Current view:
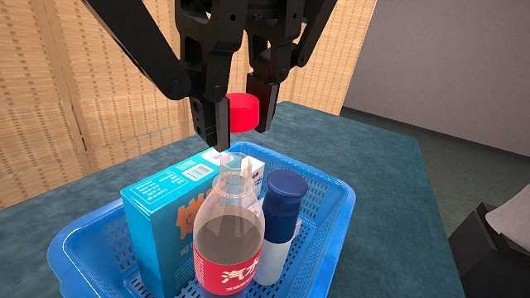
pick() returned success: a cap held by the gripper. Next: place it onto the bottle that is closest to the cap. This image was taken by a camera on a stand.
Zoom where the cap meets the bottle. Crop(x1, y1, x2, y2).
crop(180, 90, 280, 190)
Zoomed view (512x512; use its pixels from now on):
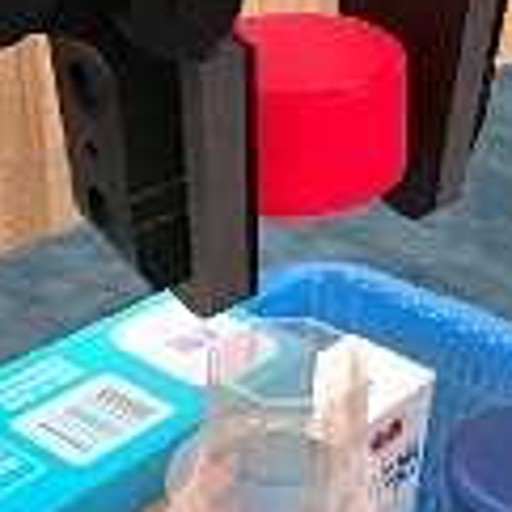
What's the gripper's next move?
Tilt the cap's back end 8° to the right and 5° further from the camera, pivoting on its lower end. Move the cap 1.6 mm to the right and 3.8 mm nearer to the camera. Then slide it straight on.
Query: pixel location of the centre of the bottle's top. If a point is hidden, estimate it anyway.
(290, 358)
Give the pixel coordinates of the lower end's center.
(295, 168)
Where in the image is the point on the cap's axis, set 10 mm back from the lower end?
(290, 97)
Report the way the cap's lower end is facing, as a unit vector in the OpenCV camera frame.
[-0.02, 0.83, 0.56]
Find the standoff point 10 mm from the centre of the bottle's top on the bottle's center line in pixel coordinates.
(295, 297)
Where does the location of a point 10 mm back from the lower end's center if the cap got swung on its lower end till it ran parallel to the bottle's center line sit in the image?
(301, 96)
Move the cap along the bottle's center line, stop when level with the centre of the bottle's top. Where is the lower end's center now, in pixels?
(279, 343)
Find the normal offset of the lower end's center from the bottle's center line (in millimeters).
4.1
